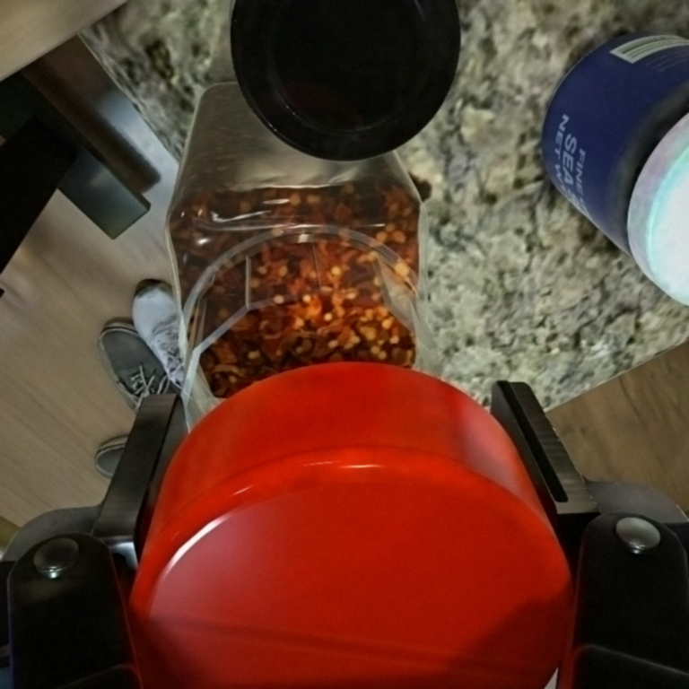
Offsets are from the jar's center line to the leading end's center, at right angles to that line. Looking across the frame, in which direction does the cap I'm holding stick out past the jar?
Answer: To the right.
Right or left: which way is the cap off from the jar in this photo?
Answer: It's off to the right.
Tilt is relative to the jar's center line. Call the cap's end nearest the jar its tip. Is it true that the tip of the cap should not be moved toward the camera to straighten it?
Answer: No
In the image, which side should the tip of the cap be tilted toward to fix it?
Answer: Left
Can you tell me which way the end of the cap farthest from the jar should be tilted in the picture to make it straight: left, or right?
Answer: Right
